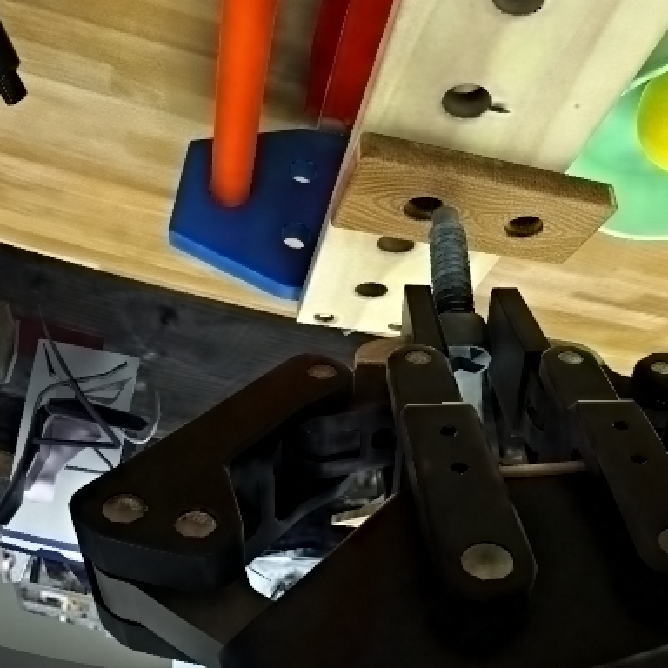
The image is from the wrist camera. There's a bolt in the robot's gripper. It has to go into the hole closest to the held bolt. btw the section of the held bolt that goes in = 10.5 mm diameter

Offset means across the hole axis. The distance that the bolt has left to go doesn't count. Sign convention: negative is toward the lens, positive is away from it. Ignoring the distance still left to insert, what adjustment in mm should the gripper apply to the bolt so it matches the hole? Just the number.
6
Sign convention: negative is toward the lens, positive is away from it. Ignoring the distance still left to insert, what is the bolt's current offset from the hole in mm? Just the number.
-6
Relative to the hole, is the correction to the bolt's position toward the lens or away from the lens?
Away from the lens
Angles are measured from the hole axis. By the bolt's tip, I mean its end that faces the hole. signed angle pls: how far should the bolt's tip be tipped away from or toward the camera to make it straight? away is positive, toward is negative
-10°
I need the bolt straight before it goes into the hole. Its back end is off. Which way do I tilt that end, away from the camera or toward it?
Away from the camera.
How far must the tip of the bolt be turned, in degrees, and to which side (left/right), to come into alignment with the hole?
2 degrees, right
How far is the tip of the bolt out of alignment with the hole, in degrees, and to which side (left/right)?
2 degrees, left
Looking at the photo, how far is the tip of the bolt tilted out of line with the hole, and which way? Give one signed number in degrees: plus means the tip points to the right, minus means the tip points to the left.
-2°
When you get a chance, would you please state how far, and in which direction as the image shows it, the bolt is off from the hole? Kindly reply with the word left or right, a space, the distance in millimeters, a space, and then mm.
right 6 mm
